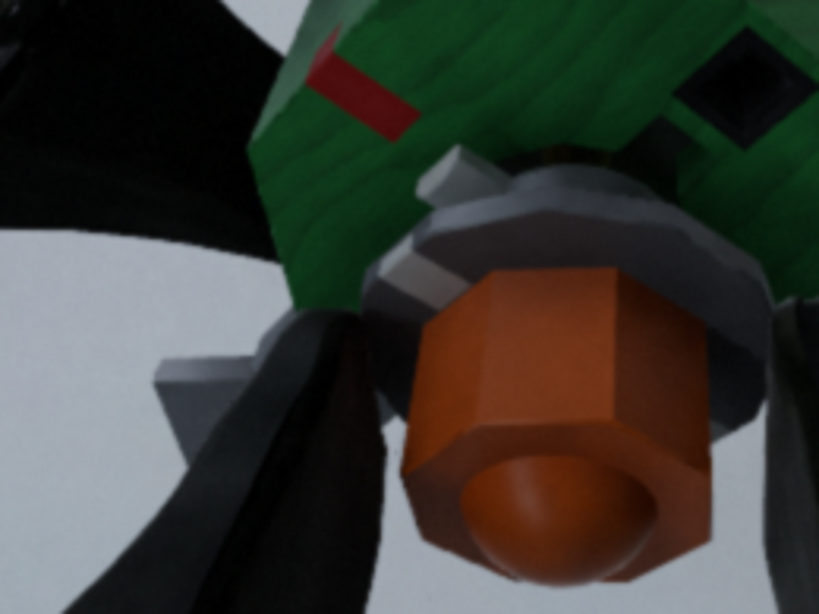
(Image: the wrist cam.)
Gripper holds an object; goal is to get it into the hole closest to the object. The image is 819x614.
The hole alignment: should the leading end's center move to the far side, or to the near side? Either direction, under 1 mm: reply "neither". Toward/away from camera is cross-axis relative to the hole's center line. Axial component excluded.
Far side
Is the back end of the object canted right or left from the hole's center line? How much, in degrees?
0°
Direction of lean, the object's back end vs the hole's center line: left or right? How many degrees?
0°
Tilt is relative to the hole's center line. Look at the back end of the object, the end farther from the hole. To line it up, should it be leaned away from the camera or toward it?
Toward it
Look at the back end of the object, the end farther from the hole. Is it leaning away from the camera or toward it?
Away
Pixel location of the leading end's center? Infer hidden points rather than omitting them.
(574, 236)
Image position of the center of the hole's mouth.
(572, 239)
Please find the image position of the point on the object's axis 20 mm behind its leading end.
(565, 394)
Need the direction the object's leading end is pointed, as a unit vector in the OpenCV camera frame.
[0.06, -0.70, 0.71]
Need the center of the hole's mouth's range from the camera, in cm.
13.1 cm
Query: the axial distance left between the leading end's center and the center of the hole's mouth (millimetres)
3.5
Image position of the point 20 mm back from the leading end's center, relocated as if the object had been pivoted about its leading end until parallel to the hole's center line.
(567, 377)
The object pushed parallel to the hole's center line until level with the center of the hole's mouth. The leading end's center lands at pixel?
(575, 215)
